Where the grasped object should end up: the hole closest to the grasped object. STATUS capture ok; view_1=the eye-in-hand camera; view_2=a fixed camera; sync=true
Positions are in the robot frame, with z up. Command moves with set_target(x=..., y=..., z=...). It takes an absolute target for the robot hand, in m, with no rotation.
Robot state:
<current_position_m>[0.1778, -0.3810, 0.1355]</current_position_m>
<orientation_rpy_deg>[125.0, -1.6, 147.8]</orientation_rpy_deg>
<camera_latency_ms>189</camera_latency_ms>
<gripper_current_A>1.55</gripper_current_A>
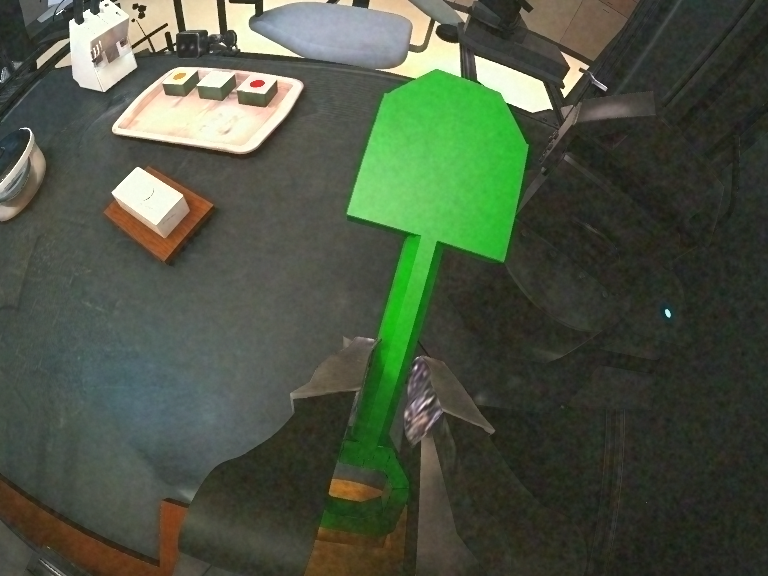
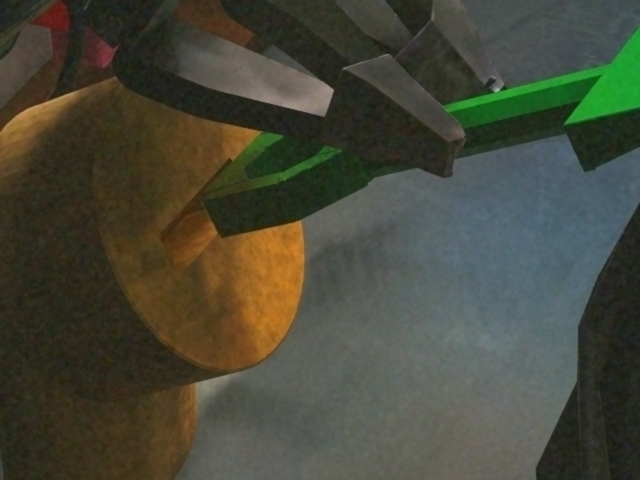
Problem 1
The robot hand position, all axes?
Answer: [0.1778, -0.3810, 0.1355]

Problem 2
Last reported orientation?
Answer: [125.0, -1.6, 147.8]
